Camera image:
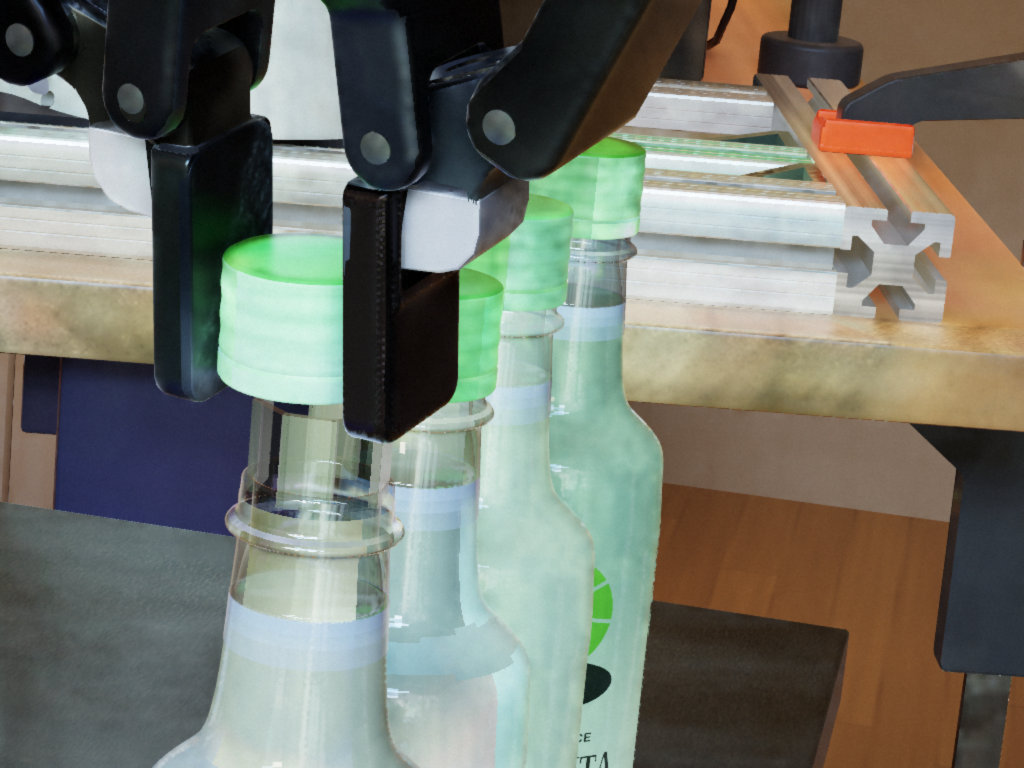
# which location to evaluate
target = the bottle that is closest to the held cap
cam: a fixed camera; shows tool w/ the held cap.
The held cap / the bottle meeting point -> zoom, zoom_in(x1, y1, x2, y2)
zoom_in(160, 190, 460, 490)
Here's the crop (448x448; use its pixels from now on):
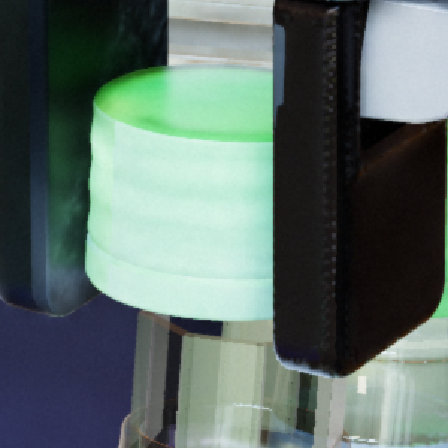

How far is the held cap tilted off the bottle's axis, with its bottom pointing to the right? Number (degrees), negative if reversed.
2

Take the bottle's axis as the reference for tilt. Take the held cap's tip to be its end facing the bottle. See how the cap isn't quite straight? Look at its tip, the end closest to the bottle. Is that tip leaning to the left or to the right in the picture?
Right

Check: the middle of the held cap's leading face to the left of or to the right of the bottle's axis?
Left

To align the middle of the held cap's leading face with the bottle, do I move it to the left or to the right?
Right

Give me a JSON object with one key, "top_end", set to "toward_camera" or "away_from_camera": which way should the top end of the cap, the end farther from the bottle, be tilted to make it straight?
{"top_end": "away_from_camera"}

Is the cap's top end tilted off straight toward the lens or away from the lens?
Toward the lens, 4 degrees.

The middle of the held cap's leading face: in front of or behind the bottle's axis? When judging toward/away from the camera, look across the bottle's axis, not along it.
Behind

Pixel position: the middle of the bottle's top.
(246, 316)

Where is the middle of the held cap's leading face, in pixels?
(220, 277)

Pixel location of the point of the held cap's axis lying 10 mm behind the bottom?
(225, 176)

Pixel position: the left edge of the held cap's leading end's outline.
(85, 270)

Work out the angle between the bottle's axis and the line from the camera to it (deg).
75°

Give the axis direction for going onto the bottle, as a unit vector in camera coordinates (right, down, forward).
[-0.09, 0.96, 0.26]

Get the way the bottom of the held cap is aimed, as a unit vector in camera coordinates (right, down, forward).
[-0.06, 0.95, 0.32]

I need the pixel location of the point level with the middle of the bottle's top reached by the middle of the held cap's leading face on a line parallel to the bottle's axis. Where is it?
(218, 310)

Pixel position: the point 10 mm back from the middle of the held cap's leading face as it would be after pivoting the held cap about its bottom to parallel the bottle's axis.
(228, 175)

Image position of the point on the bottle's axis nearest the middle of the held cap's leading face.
(248, 282)
